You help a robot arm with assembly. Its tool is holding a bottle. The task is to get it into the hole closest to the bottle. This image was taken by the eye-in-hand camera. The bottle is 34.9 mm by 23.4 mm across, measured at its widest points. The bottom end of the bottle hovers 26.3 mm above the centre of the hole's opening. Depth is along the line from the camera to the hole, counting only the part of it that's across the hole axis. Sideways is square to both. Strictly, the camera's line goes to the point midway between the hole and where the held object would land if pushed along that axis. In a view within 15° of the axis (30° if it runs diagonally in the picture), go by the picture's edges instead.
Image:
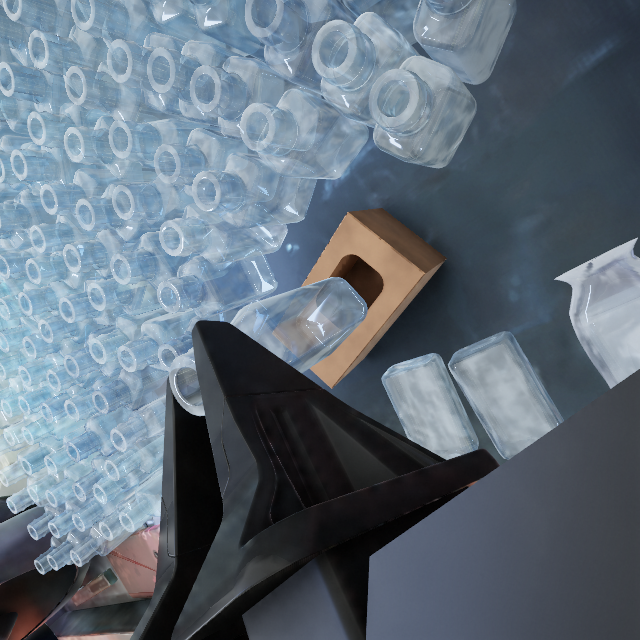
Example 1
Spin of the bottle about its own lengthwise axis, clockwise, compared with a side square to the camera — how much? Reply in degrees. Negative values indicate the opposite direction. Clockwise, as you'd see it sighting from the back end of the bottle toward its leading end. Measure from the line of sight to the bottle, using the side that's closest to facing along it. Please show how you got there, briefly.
Across its leading end, its midline runs from (316, 297) to (350, 334)
Square to the camera, that would run from (321, 292) to (344, 338)
So it's rolled about 19° counterclockwise
=> -19
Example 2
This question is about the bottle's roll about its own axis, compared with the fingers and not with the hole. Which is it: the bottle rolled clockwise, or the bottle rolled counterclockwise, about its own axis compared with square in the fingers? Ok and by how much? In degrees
4° clockwise
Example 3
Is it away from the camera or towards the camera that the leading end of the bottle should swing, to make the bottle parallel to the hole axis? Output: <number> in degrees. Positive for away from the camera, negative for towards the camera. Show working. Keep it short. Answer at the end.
Leading end at (333, 315)
50 mm back along its center line: (261, 351)
If it were straight, that would be at (267, 355)
The difference has a component of 3.0 px away from the camera
At about 2.25 px/mm, that's 3.0 / 2.25 = 1.3 mm
Its back end leans asin(1.3 / 50) = 1° that way, so its leading end points towards the camera
=> 1
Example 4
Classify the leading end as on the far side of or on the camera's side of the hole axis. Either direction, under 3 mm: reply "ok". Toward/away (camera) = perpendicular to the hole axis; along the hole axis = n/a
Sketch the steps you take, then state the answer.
Leading end at (333, 315), hole at (348, 293)
Gap along the axis ≈ 26.3 mm
Pushed straight in, it lands at (356, 301)
Its miss has a component of 3.2 px towards the camera
Scale that way ≈ 1.8 px/mm
Offset = 3.2 / 1.8 = 1.8 mm
=> ok
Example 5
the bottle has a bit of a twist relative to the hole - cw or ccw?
cw
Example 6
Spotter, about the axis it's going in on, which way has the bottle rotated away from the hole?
Clockwise
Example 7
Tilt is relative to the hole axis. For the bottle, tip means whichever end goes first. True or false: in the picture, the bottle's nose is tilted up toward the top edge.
False
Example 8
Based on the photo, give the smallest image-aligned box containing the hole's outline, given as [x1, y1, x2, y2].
[316, 254, 383, 330]
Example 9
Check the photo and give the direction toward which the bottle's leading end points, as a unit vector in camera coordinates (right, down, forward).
[0.51, -0.25, 0.83]
